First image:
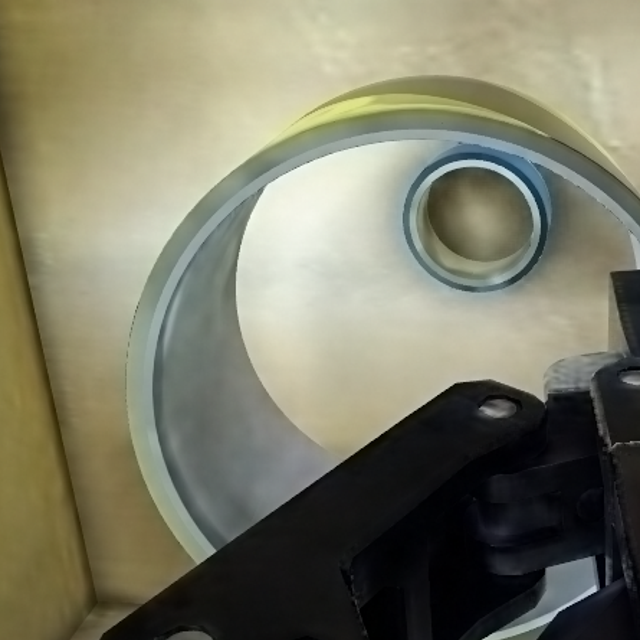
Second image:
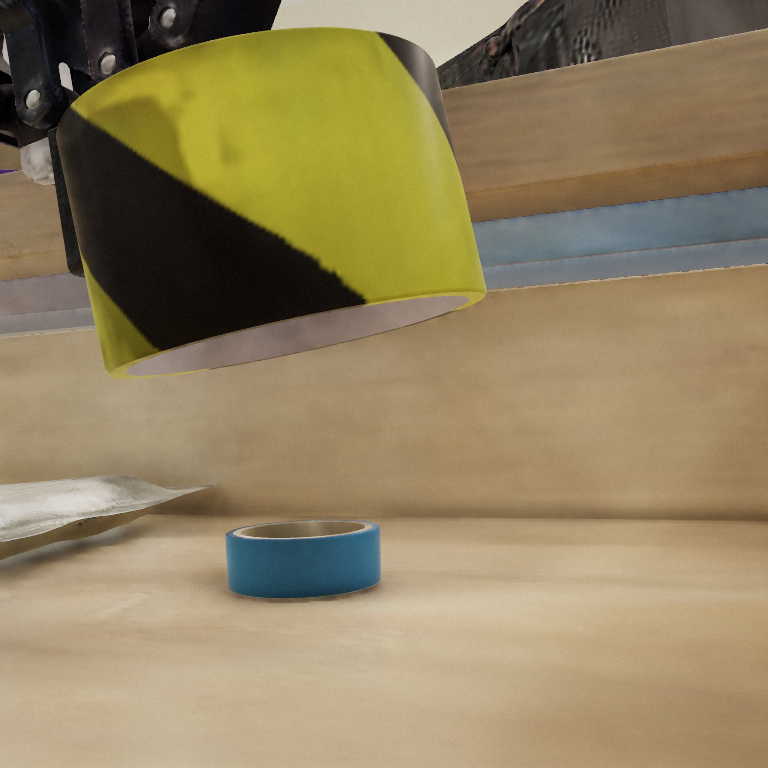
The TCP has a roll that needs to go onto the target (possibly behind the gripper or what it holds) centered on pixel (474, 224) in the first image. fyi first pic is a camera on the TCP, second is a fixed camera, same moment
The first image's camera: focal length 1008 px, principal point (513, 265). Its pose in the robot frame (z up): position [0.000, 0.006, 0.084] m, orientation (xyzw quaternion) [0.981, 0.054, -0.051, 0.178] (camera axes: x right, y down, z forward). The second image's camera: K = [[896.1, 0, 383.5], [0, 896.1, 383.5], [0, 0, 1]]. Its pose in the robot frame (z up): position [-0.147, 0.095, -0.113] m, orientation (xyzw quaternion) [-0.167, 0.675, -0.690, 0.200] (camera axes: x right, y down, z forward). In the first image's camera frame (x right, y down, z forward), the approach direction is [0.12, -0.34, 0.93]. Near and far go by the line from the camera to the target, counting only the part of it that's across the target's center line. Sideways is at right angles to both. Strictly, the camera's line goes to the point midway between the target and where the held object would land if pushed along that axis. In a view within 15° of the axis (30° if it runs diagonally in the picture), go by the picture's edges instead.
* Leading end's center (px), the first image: (438, 299)
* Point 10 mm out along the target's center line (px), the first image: (467, 237)
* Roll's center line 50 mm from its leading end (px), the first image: (426, 401)
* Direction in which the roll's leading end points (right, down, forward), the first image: [-0.04, -0.26, 0.96]
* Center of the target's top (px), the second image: (302, 529)
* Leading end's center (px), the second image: (300, 338)
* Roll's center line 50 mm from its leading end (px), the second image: (254, 124)
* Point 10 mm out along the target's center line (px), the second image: (301, 484)
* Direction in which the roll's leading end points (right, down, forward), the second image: [0.22, 0.98, -0.02]
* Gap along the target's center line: 43 mm
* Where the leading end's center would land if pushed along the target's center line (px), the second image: (307, 528)
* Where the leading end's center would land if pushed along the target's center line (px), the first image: (473, 231)
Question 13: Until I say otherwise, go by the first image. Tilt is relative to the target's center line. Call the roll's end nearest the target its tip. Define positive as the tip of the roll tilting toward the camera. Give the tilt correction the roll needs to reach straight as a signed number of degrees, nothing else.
8
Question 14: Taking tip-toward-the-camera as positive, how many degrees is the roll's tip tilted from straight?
-8 degrees
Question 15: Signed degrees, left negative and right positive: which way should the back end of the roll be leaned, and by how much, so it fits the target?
-6°
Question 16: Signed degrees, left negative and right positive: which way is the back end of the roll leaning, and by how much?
+6°
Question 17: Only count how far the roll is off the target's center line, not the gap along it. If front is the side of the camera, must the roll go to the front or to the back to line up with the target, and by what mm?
To the front, 2 mm.
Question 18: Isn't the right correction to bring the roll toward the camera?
Yes
